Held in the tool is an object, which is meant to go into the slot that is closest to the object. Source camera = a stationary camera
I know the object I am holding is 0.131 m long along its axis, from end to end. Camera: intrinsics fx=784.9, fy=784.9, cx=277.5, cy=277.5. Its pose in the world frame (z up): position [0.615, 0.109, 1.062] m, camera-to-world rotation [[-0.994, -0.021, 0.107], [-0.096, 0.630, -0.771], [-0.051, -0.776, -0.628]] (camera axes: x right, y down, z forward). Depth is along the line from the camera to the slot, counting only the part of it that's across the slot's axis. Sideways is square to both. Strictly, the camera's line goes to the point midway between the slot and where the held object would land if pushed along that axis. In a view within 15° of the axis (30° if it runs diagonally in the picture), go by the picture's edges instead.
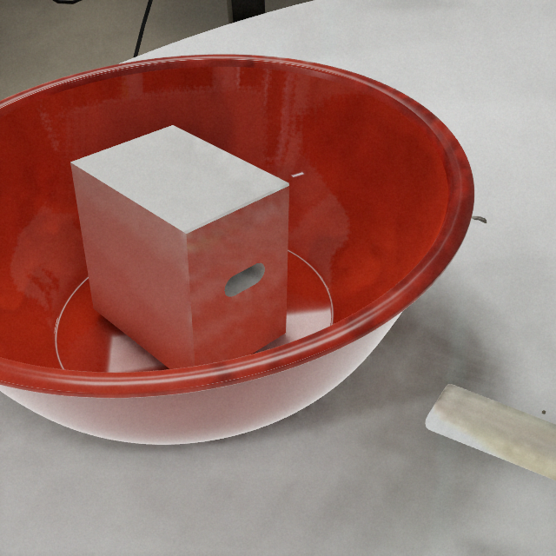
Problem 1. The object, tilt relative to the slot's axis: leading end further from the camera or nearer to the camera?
nearer

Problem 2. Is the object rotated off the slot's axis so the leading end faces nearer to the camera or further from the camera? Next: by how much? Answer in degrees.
9 deg nearer

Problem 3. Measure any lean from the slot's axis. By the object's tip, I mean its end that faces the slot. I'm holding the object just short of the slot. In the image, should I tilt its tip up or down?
Up

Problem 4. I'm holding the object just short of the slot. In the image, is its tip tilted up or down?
Down

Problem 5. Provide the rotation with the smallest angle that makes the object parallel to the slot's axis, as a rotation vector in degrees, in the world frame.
[0, 0, -14]

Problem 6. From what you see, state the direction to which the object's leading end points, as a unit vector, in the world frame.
[0.90, -0.43, 0.01]

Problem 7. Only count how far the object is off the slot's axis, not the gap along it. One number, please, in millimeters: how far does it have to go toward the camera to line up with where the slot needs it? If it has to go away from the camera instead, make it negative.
-2.9 mm

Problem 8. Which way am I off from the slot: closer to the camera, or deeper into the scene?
Closer to the camera.

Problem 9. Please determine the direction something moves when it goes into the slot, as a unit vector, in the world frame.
[0.76, -0.64, 0.00]
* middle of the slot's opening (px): [245, 279]
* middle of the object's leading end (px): [435, 404]
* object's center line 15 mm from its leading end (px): [501, 430]
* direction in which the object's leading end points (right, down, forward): [-0.85, -0.30, 0.42]
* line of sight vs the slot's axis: 53 deg
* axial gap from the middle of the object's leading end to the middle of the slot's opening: 65.7 mm
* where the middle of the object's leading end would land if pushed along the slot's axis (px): [237, 279]
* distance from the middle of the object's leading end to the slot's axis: 3.1 mm
